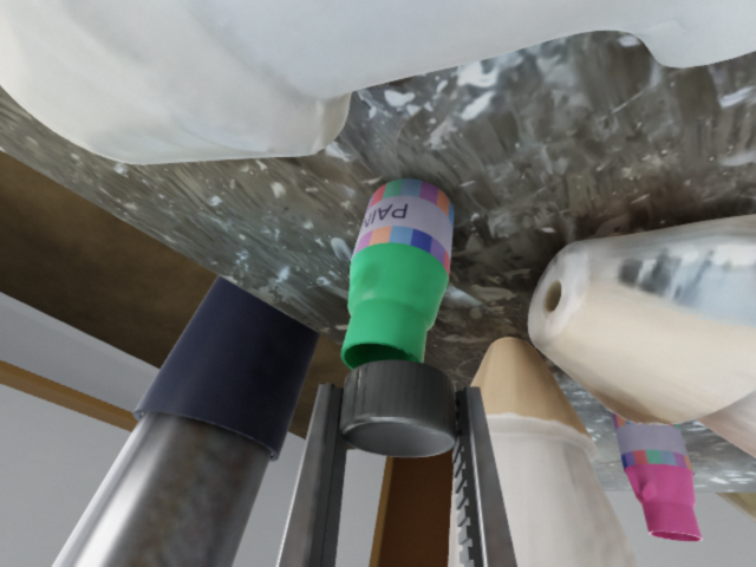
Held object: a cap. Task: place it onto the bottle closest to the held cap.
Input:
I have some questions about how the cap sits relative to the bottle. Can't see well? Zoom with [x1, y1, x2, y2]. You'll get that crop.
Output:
[300, 290, 500, 490]
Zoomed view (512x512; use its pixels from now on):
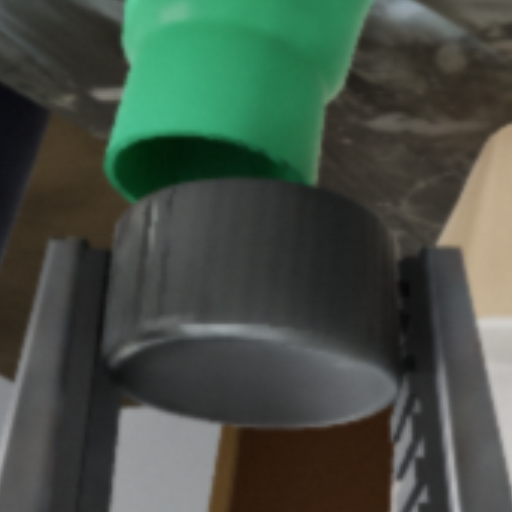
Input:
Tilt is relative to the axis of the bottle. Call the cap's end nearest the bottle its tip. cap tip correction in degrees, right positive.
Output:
6.3
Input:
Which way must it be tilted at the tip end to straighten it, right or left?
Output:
right
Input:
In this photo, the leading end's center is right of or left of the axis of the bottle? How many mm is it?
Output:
right, 7.3 mm
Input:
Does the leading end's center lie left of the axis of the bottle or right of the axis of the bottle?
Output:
right
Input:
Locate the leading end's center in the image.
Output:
[255, 244]
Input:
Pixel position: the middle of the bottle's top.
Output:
[207, 186]
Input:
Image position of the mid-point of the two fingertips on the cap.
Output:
[253, 285]
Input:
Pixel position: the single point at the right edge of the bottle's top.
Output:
[314, 207]
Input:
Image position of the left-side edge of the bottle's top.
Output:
[102, 165]
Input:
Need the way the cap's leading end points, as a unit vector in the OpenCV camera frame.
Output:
[0.07, -0.76, 0.64]
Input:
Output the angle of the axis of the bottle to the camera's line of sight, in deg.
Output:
63.7°
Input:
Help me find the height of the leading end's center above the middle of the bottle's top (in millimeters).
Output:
6.5 mm
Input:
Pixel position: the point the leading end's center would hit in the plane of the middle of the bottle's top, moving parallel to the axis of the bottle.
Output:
[262, 197]
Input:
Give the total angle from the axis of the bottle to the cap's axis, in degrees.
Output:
6.4°
